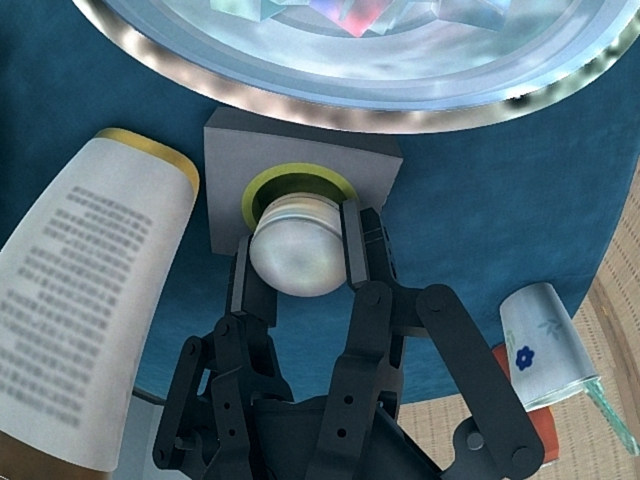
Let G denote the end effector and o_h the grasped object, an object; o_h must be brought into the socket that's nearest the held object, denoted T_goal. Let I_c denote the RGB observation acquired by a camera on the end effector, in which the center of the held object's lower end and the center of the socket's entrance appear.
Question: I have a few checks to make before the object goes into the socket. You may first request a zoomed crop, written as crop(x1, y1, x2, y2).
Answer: crop(240, 130, 420, 310)
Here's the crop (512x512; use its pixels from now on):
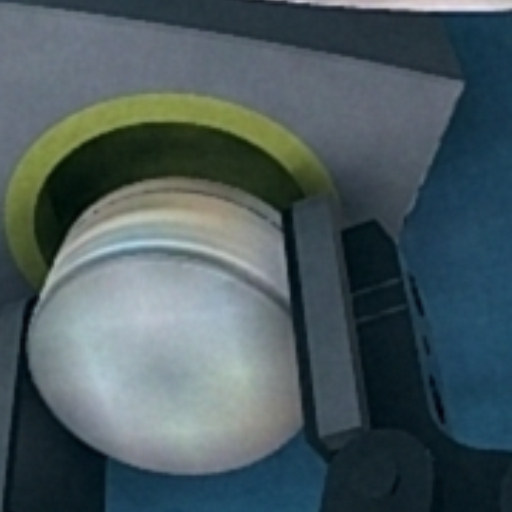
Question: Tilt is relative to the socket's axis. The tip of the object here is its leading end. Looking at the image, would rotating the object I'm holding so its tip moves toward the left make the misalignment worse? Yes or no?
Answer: No
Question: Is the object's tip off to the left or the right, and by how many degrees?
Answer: The right, 6.1°
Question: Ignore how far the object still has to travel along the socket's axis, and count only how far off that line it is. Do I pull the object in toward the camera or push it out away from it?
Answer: Pull it in toward the camera, 7.7 mm.
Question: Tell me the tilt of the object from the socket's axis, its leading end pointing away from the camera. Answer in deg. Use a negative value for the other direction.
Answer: 9.4
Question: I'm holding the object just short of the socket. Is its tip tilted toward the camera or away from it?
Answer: Away from the camera.
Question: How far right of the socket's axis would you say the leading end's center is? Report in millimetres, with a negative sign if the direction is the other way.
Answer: 3.0
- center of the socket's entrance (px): [172, 236]
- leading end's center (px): [188, 295]
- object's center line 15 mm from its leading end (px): [172, 359]
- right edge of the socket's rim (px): [311, 247]
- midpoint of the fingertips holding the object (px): [186, 311]
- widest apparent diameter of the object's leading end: 268 px
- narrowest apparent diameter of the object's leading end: 214 px
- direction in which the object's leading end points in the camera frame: [0.10, -0.60, 0.79]
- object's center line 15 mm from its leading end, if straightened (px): [183, 373]
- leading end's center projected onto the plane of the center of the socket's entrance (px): [189, 274]
